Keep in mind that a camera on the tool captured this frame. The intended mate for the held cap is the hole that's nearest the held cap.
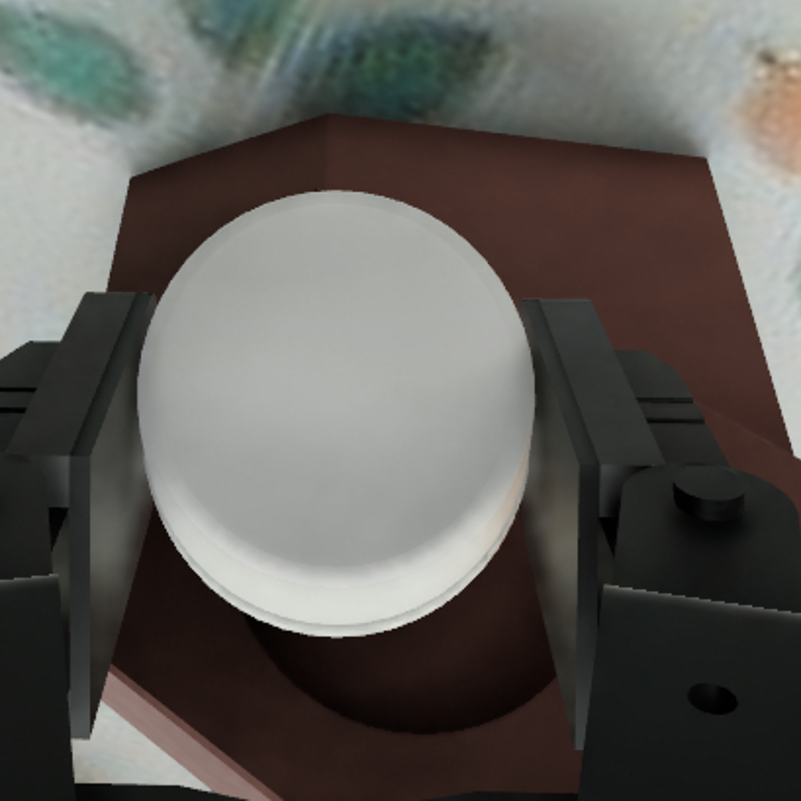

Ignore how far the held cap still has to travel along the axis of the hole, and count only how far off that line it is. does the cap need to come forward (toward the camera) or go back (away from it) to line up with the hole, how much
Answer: back, 3.4 mm

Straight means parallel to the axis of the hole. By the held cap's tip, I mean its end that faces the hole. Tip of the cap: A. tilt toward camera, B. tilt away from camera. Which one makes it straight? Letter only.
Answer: A

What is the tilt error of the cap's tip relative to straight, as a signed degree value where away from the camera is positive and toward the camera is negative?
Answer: +9°

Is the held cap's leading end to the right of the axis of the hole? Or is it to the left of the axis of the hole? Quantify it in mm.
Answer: 7.8 mm left

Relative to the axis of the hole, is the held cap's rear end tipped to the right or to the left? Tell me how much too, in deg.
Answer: 1 degree right

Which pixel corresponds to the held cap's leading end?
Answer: (337, 421)

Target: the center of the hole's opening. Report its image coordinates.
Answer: (415, 518)

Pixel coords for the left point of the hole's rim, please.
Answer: (225, 524)

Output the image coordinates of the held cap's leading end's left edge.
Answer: (144, 426)

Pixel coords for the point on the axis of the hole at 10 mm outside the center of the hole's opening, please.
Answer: (415, 478)

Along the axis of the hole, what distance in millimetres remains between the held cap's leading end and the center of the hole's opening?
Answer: 30.9 mm

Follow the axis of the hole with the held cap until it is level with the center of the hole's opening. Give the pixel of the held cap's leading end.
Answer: (347, 551)

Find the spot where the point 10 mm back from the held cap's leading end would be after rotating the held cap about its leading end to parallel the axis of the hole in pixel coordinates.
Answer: (332, 371)
